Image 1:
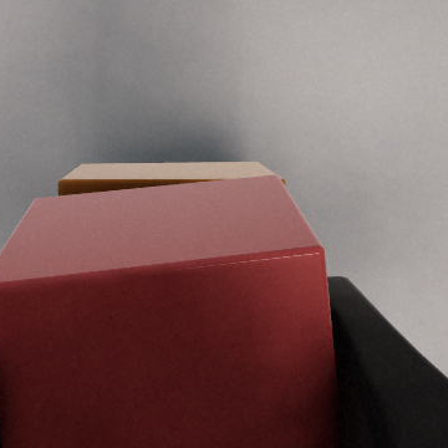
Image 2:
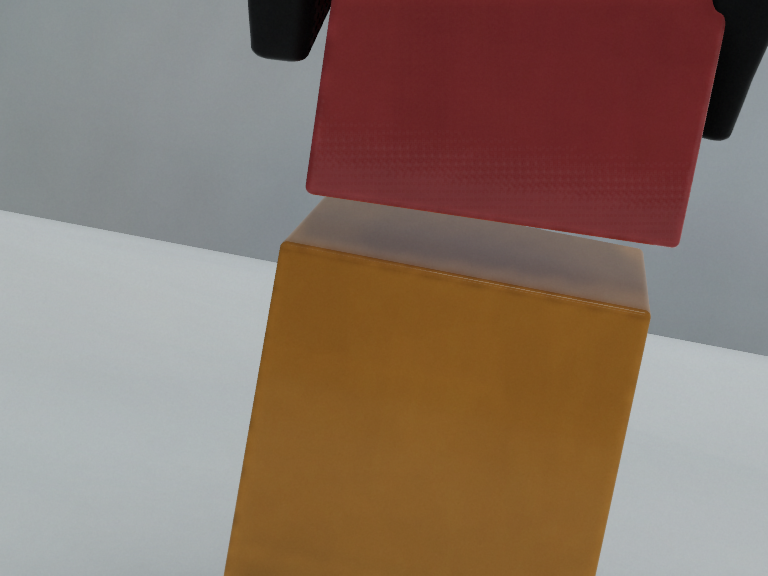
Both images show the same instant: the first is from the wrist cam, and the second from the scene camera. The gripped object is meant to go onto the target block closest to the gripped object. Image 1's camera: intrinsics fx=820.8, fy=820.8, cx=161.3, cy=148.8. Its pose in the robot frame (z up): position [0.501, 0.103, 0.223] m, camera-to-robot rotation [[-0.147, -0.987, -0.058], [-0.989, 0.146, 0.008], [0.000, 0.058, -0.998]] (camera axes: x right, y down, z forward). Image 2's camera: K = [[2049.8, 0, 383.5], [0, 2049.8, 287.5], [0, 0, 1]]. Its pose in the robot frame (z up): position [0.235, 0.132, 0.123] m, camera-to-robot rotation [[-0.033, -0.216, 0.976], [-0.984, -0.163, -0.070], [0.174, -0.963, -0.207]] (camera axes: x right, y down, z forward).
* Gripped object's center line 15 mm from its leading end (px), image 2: (508, 45)
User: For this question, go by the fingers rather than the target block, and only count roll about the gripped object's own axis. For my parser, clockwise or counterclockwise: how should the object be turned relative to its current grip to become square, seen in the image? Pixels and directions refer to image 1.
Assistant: clockwise
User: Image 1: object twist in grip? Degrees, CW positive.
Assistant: -8°
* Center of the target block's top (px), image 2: (476, 244)
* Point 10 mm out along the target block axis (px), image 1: (173, 306)
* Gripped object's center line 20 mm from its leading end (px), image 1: (170, 353)
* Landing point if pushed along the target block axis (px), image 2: (472, 243)
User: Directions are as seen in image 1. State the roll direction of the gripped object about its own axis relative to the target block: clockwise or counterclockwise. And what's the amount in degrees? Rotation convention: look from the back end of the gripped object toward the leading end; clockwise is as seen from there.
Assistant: 7 degrees counterclockwise
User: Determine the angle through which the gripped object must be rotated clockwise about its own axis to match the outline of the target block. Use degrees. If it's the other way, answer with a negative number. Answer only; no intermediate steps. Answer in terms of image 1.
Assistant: +7
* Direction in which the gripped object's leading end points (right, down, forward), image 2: [-0.15, 0.93, 0.33]
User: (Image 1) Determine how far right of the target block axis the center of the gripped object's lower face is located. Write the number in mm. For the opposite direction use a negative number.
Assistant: -0.5
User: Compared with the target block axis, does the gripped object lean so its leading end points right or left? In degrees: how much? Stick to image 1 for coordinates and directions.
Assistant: 0 degrees
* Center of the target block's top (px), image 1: (172, 292)
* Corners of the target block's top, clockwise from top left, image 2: (327, 186), (646, 247), (654, 313), (278, 240)
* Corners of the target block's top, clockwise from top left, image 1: (55, 178), (287, 177), (287, 404), (58, 405)
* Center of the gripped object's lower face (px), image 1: (170, 301)
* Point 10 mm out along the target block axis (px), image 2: (492, 159)
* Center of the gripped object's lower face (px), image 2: (486, 172)
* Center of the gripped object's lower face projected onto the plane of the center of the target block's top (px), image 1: (169, 290)
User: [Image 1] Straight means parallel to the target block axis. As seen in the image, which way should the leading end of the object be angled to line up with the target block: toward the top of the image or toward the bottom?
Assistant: bottom
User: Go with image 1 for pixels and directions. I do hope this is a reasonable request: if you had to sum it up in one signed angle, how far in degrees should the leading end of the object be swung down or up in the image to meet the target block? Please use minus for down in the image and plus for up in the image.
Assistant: -7°
